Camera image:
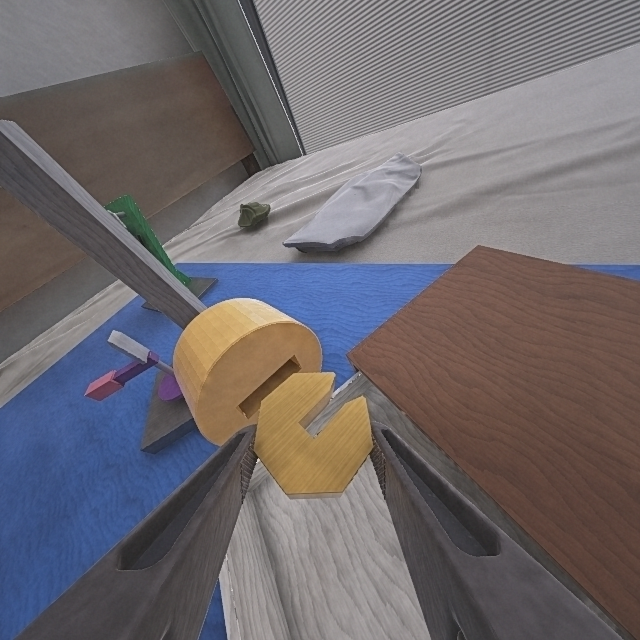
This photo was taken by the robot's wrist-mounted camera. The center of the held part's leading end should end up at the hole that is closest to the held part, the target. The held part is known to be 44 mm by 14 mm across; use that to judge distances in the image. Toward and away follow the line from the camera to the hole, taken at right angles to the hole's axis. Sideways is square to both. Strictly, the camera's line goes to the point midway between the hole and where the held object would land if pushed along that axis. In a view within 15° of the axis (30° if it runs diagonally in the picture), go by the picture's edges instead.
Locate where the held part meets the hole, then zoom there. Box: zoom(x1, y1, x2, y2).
zoom(80, 150, 440, 510)
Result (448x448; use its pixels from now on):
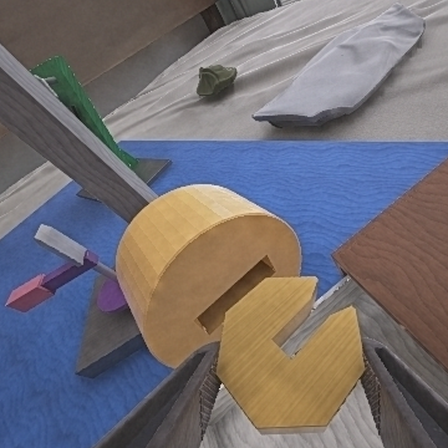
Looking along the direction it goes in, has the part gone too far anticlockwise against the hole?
No
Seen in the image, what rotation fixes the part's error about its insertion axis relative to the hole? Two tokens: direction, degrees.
anticlockwise 8.0
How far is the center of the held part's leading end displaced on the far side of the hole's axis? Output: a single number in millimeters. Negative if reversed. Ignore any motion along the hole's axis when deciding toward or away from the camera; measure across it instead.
-25.5
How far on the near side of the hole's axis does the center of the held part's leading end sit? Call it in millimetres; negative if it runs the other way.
25.5
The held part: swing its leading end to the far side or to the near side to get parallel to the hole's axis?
Far side
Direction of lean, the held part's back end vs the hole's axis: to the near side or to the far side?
Far side
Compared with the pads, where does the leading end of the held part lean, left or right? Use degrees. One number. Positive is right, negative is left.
-45.0
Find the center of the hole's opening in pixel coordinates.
(238, 293)
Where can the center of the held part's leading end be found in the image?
(249, 303)
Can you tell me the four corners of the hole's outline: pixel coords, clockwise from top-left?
(193, 320), (266, 254), (276, 271), (209, 335)
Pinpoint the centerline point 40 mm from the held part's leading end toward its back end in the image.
(334, 389)
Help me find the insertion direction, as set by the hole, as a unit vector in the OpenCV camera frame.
[-0.67, -0.33, 0.67]
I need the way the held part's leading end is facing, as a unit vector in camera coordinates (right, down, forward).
[-0.73, -0.49, 0.48]
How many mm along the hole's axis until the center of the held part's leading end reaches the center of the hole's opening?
29.6 mm
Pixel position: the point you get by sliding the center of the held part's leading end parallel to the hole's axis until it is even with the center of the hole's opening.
(212, 265)
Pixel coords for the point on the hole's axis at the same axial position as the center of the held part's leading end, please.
(274, 330)
